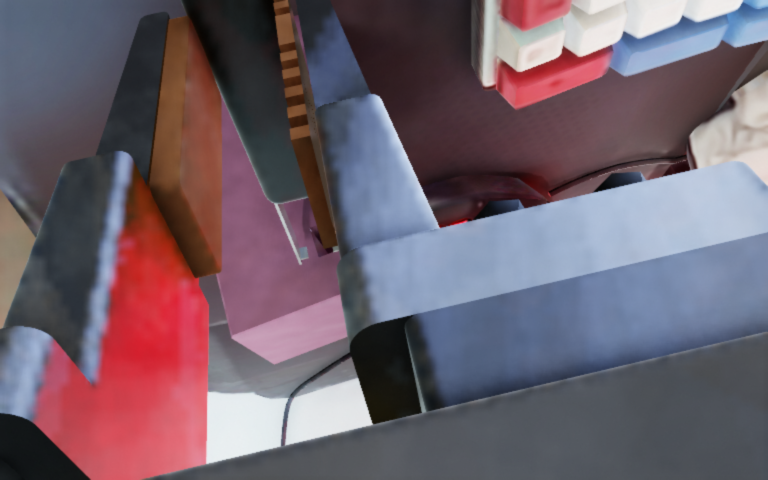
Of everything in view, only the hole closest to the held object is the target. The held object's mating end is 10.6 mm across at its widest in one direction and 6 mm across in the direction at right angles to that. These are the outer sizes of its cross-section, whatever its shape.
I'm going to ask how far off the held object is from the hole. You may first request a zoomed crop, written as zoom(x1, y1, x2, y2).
zoom(220, 140, 410, 330)
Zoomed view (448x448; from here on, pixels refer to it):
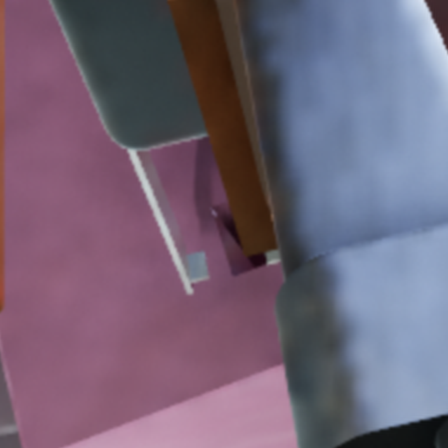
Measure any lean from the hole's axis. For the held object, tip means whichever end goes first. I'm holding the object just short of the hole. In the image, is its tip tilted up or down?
Down
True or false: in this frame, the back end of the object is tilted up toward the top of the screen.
True
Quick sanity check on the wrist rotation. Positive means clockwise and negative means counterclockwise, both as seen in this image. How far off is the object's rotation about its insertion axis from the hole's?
5.0°
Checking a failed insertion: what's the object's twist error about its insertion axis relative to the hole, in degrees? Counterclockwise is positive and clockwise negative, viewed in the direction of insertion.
-5.0°
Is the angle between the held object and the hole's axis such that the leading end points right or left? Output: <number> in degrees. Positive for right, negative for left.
-5.2
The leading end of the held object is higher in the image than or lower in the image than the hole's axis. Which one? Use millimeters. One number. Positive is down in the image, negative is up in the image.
4.9
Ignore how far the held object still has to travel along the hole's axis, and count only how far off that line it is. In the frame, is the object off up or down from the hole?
down
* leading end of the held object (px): [236, 259]
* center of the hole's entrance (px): [280, 219]
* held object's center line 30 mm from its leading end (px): [175, 83]
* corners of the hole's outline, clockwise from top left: [211, 207], [327, 162], [351, 231], [232, 277]
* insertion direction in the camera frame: [0.18, 0.37, 0.91]
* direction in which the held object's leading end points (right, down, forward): [0.09, 0.50, 0.86]
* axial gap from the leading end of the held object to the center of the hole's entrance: 2.2 mm
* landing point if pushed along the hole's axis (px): [242, 266]
